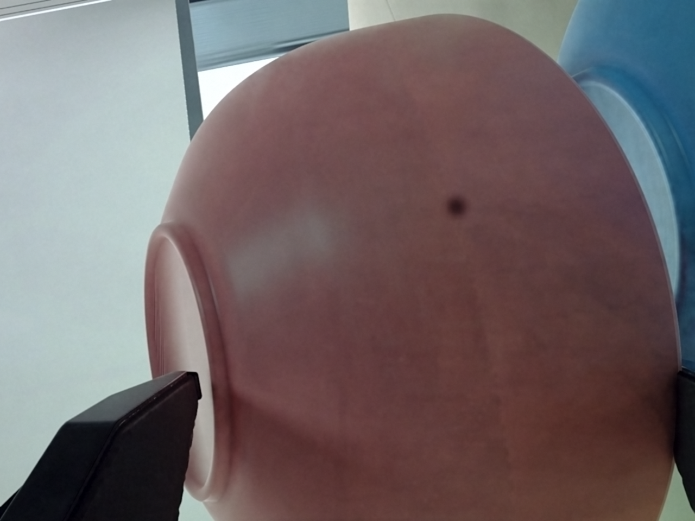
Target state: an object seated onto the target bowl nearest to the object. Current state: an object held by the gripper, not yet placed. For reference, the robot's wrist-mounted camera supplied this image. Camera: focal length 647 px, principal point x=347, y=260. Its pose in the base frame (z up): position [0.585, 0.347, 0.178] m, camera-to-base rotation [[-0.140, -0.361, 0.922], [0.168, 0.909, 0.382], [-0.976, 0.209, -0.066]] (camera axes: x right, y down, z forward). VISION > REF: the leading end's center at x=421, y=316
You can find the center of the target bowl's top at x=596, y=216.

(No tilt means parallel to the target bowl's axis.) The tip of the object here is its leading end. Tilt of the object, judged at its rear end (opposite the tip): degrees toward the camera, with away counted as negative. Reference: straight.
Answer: 24°

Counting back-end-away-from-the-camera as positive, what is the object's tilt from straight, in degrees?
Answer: -24 degrees

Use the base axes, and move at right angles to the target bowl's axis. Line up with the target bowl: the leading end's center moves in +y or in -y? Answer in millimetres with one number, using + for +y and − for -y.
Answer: -26.1

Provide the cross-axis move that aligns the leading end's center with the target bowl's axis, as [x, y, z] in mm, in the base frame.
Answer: [-24.4, -26.1, 0.0]

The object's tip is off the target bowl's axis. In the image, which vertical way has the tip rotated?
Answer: Down

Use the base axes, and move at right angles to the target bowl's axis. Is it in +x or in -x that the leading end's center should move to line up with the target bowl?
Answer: -x

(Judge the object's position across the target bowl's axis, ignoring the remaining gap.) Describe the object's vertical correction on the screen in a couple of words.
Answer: Move it up

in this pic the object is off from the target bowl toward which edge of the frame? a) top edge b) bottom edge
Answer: b

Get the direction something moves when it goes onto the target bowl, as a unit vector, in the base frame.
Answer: [0.00, 0.00, -1.00]

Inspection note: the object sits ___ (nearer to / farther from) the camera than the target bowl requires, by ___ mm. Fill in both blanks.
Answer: Farther from, 33.4 mm

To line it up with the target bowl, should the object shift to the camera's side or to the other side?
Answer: the camera's side

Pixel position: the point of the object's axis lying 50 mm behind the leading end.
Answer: x=214, y=353

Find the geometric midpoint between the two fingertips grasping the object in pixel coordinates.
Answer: x=435, y=370

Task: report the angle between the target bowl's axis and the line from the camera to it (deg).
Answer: 65°

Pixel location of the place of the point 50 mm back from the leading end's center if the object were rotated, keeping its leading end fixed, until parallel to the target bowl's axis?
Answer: x=211, y=363

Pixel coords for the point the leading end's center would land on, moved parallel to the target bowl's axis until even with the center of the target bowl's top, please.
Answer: x=548, y=288
